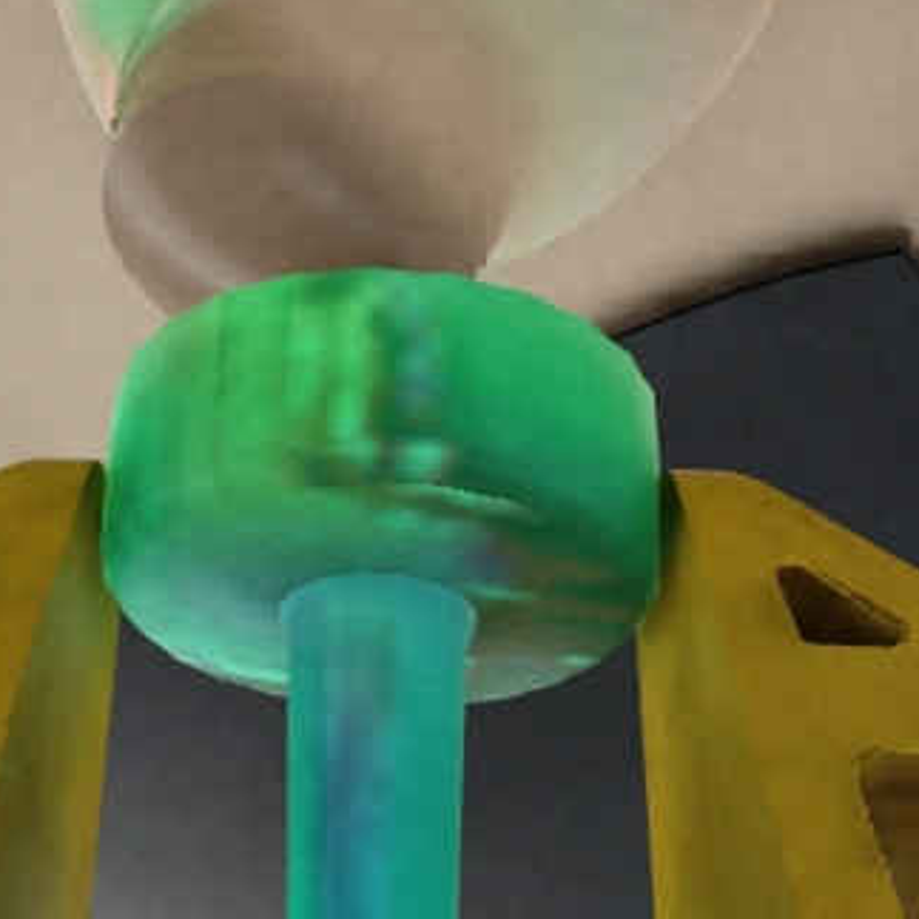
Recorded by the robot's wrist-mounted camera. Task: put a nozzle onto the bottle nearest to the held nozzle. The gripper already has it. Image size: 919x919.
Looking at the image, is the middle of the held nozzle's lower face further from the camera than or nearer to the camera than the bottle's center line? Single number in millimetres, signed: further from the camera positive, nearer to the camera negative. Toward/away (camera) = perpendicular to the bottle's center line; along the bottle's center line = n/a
2

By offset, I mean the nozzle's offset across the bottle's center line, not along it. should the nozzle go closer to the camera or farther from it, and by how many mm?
closer to the camera, 2 mm

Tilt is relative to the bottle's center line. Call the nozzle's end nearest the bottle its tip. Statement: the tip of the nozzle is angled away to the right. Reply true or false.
false

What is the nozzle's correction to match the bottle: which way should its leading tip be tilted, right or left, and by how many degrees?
Right, 12 degrees

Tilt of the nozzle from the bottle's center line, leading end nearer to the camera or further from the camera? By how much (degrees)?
10° nearer

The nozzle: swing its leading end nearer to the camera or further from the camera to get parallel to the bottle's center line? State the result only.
further
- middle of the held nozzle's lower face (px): (385,418)
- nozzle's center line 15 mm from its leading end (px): (376,651)
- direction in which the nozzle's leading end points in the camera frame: [0.04, -0.83, 0.56]
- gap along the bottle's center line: 11 mm
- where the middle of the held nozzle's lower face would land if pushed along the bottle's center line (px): (417,301)
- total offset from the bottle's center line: 9 mm
